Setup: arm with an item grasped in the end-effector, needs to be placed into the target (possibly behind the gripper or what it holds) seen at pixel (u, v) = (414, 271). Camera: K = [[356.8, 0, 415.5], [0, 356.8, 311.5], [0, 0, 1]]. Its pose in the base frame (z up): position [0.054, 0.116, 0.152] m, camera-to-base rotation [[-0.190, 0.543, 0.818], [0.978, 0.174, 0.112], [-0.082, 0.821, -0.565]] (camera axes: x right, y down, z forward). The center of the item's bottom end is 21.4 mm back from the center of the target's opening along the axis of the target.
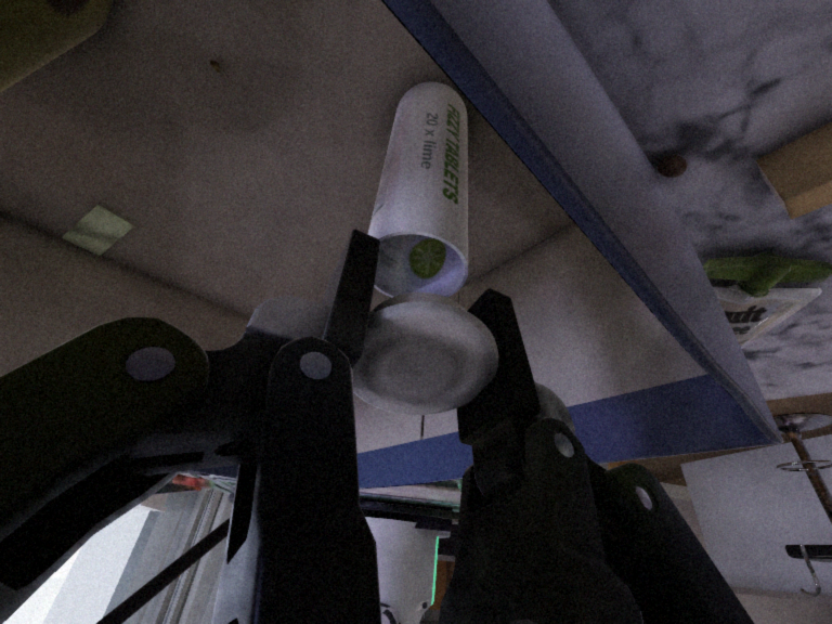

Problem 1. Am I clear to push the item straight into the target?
Not yet. Tilt the item's rear end 4.9° left and 15.9° away from the camera, pivoting on its leading end. Shift the item 3 mm left and 1 mm away from the camera. Then slide it straight in.

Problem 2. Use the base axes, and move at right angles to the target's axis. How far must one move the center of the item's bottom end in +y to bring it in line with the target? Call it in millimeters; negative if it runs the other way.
-3

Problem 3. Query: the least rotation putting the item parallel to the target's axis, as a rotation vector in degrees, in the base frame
[3, 16, 0]

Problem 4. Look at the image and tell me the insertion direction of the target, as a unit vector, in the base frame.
[0.00, 0.00, -1.00]
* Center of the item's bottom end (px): [418, 337]
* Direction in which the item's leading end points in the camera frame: [-0.02, -0.64, 0.77]
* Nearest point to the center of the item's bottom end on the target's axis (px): [407, 337]
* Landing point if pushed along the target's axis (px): [424, 270]
